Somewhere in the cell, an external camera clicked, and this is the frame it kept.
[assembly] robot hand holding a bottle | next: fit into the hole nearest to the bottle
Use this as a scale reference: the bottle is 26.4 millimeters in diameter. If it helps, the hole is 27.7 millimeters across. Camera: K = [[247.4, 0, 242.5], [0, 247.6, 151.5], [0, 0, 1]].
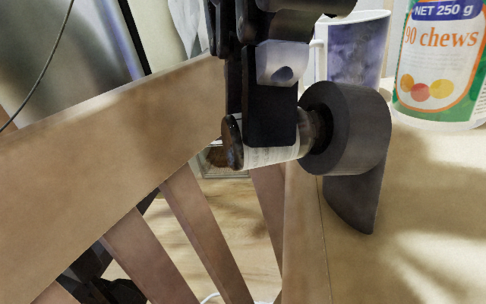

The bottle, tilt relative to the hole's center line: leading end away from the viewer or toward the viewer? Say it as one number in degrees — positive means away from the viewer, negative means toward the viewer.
-4

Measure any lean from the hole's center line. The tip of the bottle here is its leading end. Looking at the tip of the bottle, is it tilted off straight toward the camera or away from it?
Toward

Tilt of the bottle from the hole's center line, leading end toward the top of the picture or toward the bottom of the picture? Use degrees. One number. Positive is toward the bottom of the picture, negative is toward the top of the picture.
-12

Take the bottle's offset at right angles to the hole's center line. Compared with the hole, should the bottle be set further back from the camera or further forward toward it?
Further back

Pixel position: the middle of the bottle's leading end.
(315, 128)

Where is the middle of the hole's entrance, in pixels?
(315, 128)

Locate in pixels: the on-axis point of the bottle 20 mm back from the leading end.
(279, 135)

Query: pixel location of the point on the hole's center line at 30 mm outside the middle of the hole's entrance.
(262, 125)

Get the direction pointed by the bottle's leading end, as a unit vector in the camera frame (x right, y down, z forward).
[0.95, -0.18, 0.26]

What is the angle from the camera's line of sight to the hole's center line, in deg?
53

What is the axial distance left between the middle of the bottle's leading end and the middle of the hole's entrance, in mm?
2.4

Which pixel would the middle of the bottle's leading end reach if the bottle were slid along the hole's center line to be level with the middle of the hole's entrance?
(319, 128)

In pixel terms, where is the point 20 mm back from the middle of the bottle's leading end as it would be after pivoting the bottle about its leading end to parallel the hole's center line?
(280, 126)

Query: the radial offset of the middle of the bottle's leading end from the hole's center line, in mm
3.1

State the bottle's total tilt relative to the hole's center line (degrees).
12
